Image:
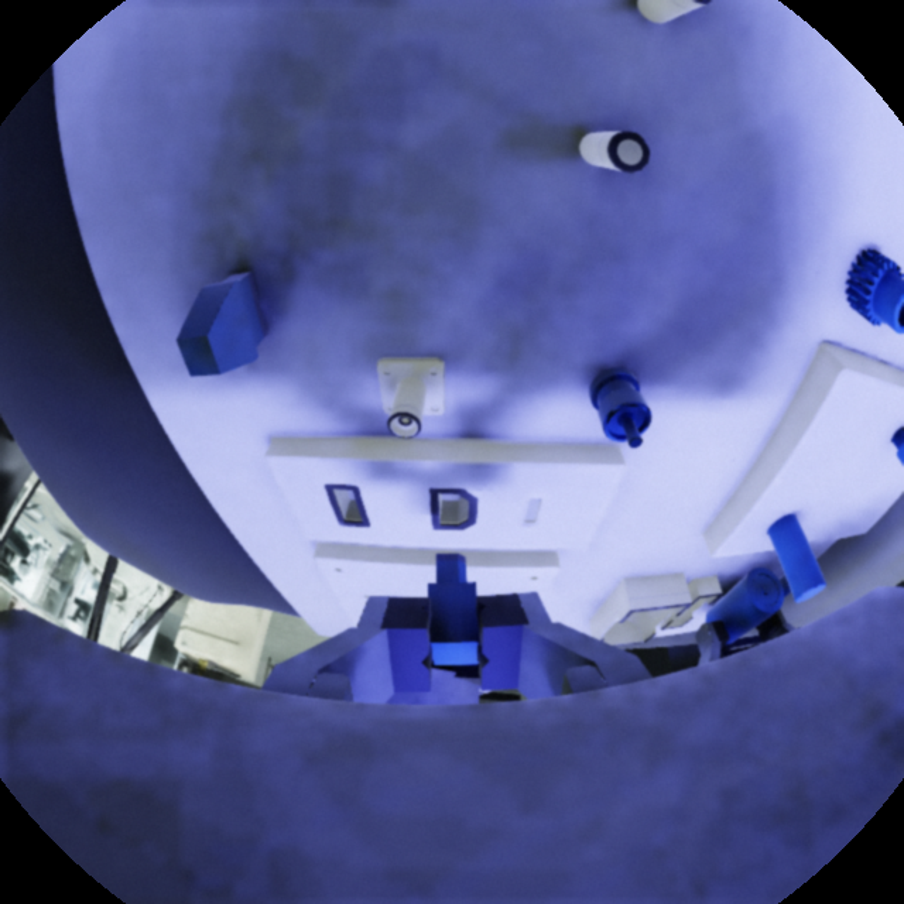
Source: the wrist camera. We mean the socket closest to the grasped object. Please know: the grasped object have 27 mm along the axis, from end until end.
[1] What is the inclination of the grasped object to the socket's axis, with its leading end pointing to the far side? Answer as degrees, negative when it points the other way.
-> 1.9
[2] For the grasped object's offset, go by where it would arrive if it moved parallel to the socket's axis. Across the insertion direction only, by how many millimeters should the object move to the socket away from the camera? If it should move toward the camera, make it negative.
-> +4.6 mm
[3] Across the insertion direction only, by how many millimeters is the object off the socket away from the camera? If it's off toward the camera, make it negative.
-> -4.6 mm
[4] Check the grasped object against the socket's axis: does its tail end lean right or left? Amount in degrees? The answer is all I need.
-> 4.1 degrees right
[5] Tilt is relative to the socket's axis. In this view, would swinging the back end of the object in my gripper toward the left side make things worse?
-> No
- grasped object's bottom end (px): (451, 567)
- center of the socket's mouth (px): (453, 511)
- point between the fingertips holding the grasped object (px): (453, 617)
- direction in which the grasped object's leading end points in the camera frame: [-0.03, -0.68, 0.73]
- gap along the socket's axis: 24.2 mm
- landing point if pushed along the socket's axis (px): (454, 503)
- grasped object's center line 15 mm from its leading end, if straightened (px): (449, 615)
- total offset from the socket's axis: 4.6 mm
